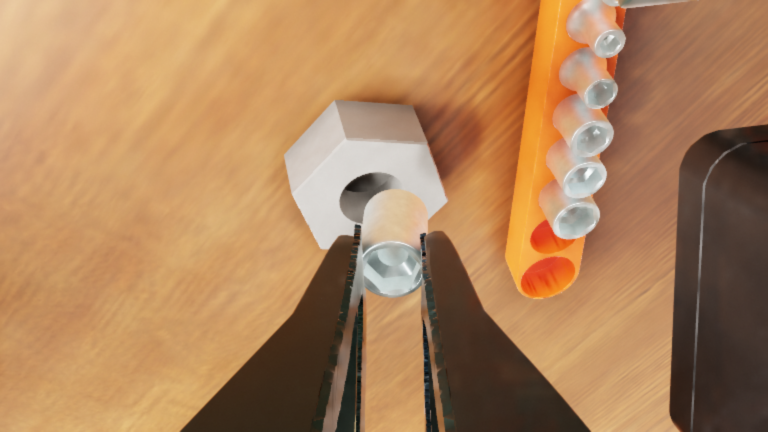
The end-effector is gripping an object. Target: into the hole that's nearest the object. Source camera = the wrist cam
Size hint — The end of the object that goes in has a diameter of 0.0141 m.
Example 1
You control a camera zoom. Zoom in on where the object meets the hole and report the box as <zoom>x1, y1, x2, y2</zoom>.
<zoom>200, 30, 520, 350</zoom>
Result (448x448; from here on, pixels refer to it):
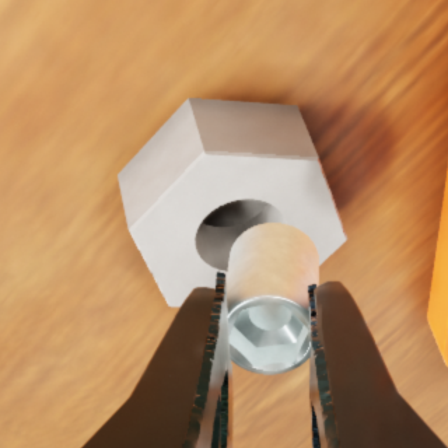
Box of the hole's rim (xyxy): [195, 199, 287, 271]
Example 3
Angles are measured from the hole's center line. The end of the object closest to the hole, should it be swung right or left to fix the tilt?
It should be swung left.
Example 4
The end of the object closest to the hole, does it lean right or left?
It leans right.
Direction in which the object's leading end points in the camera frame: [0.04, -0.53, 0.84]
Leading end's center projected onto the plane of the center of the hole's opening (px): [249, 184]
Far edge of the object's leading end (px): [283, 295]
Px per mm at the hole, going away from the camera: 4.4
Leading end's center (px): [274, 259]
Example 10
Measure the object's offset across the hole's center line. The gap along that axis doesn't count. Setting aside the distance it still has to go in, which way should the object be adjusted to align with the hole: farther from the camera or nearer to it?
Farther
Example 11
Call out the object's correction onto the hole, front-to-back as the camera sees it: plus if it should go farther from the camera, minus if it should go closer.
+10 mm
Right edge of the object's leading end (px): [317, 250]
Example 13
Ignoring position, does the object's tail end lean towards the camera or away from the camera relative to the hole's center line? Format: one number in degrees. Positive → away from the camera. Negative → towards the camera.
-12
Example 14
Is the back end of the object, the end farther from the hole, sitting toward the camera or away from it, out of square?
Toward the camera
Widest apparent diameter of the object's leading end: 90 px
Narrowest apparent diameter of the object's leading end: 75 px
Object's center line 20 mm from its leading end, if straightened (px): [304, 350]
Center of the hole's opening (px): [241, 236]
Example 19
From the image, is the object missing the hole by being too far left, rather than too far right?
No
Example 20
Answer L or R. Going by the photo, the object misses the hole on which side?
R
